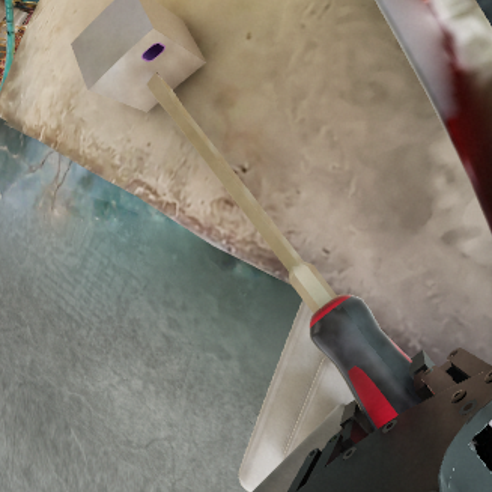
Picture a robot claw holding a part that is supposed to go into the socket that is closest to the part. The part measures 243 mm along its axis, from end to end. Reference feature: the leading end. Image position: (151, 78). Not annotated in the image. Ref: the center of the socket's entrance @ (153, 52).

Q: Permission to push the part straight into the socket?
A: No. Swing the part's tail end 8.3 degrees to the left and 2.1 degrees away from the viewer, pivoting on its leading end. Move the part 6 mm to the right and 1 mm toward the viewer. Then push it straight in.
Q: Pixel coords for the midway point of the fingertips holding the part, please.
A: (396, 394)
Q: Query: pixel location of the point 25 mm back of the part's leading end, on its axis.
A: (175, 109)
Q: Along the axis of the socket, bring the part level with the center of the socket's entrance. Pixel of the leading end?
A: (142, 59)
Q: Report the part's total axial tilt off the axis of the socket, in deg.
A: 8.6
